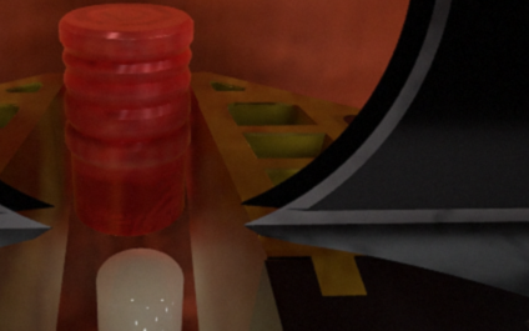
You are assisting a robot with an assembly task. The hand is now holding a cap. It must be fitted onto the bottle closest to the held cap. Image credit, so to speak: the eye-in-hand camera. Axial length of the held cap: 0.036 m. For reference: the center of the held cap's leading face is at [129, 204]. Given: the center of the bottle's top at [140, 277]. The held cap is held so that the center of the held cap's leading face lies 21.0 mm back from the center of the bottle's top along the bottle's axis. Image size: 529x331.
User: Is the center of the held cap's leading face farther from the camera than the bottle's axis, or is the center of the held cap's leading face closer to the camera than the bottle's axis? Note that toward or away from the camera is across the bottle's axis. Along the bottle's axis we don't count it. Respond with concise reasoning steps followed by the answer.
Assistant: Bottom at [129, 204], bottle at [140, 277]
Gap along the axis ≈ 21.0 mm
Pushed straight on, it lands at [130, 288]
Its miss has a component of 10.5 px closer to the camera
Scale that way ≈ 3.62 px/mm
Offset = 10.5 / 3.62 = 2.9 mm
Answer: closer
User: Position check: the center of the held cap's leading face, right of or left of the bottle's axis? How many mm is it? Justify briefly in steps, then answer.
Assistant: Bottom at [129, 204], bottle at [140, 277]
Gap along the axis ≈ 21.0 mm
Pushed straight on, it lands at [130, 288]
Its miss has a component of 10.0 px left
Scale that way ≈ 4.8 px/mm
Offset = 10.0 / 4.8 = 2.1 mm
Answer: left, 2.1 mm
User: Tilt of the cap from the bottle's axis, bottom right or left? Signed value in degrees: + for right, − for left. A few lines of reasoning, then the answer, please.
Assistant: Bottom at [129, 204]
30 mm back along its center line: [127, 53]
If it were straight, that would be at [129, 57]
The difference has a component of 2.2 px left
At about 5.95 px/mm, that's 2.2 / 5.95 = 0.4 mm
Its top leans asin(0.4 / 30) = 1° that way, so its bottom points right
Answer: 1
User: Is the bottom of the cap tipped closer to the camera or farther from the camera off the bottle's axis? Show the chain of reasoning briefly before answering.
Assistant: If it were straight, the cap would be seen about 53° from end-on
It's seen about 57° from end-on
Its top leans 57 - 53 = 4° farther from the camera, so its bottom points closer to the camera
Answer: closer
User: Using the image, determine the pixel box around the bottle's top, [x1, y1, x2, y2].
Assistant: [95, 247, 184, 312]
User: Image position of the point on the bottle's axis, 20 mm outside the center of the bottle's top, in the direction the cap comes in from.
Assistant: [140, 199]
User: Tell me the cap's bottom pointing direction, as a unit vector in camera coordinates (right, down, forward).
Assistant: [-0.01, 0.94, 0.34]
